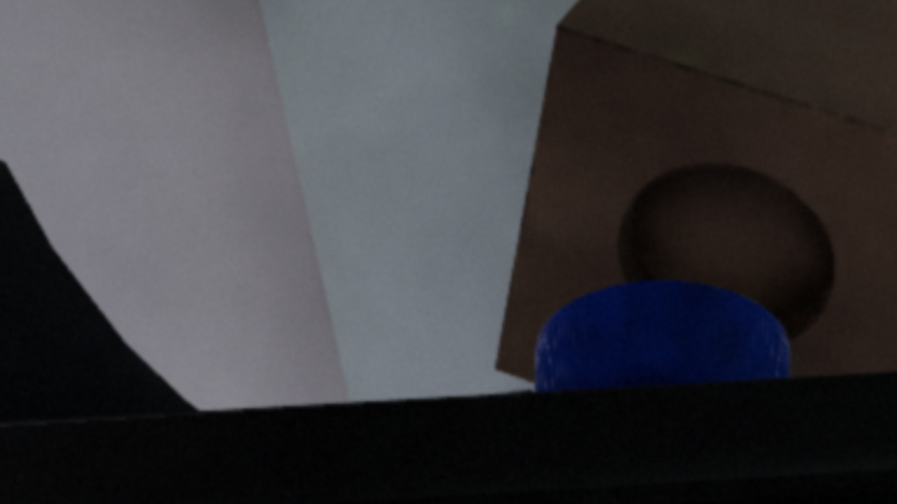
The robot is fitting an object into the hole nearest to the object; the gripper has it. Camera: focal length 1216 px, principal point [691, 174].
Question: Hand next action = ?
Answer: Swing the object's back end 19° left and 16° towards the camera, pivoting on its leading end. Shift the object 2.9 mm right and 8.0 mm away from the camera. Then slide it straight in.

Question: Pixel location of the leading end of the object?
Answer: [663, 353]

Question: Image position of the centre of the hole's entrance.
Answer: [724, 261]

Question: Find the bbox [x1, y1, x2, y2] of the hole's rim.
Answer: [617, 163, 834, 351]

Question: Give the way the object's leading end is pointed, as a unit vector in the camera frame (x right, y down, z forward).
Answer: [-0.01, -0.76, 0.65]

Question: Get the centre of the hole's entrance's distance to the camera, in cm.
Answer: 18.0 cm

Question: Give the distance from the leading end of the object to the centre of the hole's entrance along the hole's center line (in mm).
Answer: 34.3 mm

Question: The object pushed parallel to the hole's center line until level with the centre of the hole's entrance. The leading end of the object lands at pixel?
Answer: [722, 211]
